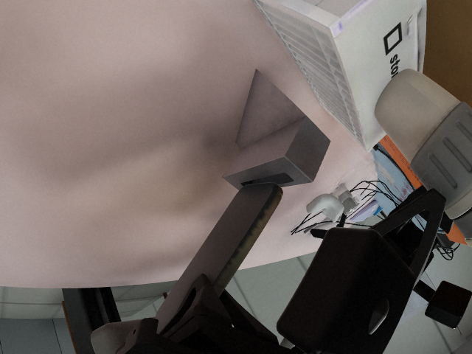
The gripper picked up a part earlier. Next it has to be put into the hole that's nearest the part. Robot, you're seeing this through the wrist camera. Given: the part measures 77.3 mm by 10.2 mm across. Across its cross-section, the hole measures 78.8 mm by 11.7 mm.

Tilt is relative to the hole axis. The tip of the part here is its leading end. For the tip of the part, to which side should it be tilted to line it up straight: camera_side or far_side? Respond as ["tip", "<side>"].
["tip", "far_side"]

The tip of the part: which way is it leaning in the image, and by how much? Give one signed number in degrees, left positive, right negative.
-2°

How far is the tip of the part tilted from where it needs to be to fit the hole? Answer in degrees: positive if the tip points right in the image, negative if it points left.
+2°

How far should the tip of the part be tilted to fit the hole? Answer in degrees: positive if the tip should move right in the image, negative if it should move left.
-2°
